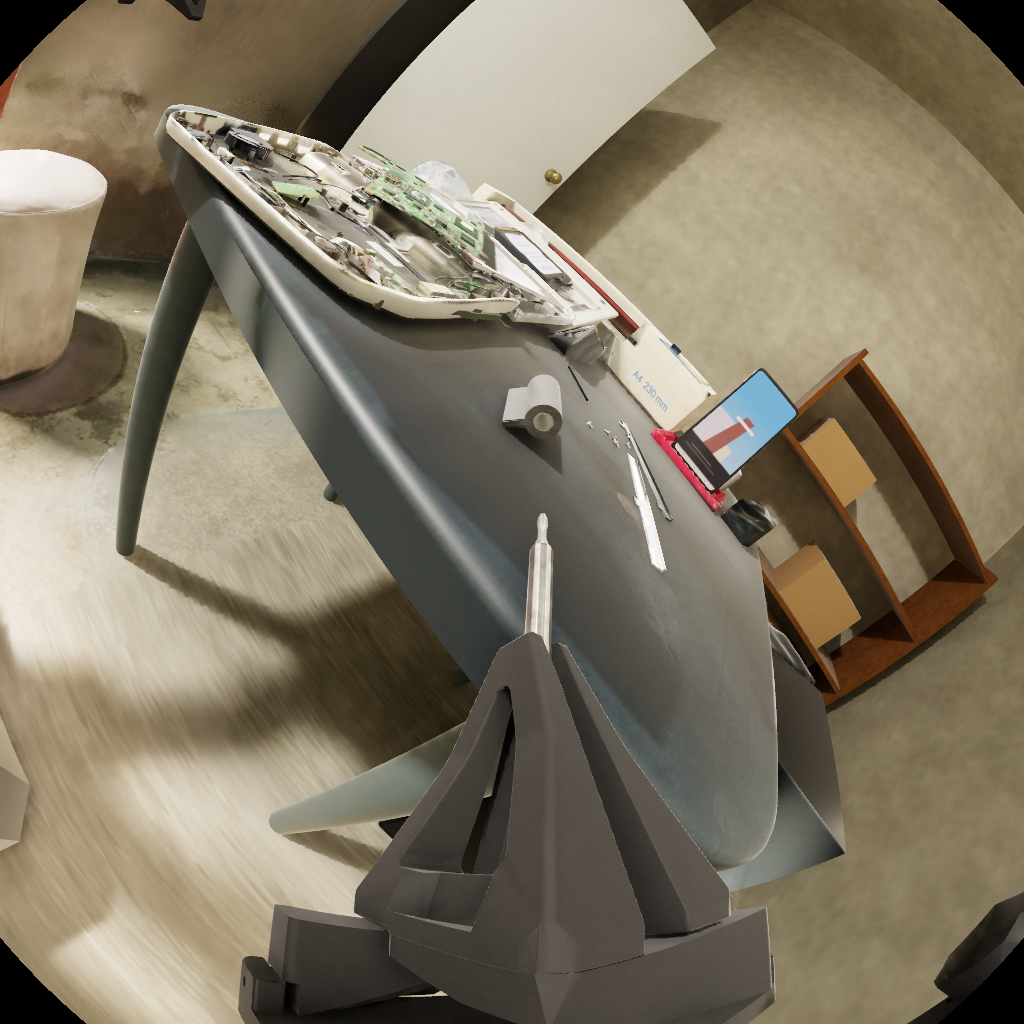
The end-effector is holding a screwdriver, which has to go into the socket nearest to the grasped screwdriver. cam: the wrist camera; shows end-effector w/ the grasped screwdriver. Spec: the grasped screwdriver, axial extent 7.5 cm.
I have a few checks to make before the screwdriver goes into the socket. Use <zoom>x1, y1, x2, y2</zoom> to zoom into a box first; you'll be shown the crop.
<zoom>430, 350, 670, 590</zoom>
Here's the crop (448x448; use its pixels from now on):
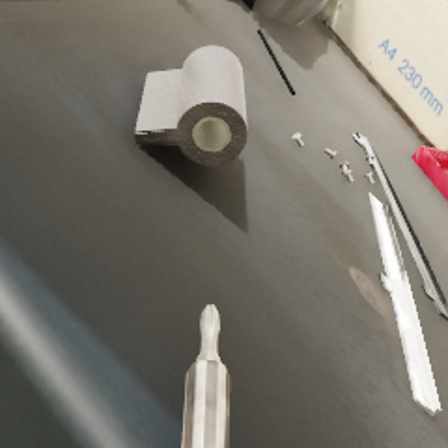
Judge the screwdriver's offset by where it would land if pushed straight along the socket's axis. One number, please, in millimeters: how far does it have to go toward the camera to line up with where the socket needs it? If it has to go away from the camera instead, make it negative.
-6 mm
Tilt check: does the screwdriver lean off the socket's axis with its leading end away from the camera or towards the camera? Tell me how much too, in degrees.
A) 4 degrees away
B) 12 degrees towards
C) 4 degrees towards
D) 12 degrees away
B
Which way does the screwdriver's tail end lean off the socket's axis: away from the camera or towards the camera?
away
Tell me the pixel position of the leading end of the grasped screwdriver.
(210, 306)
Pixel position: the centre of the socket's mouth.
(211, 134)
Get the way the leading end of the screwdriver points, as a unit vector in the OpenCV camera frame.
[0.07, -0.74, 0.67]
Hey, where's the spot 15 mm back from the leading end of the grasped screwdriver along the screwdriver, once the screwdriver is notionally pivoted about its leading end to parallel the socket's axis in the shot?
(209, 361)
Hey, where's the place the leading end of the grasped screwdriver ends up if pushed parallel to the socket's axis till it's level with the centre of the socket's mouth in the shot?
(213, 112)
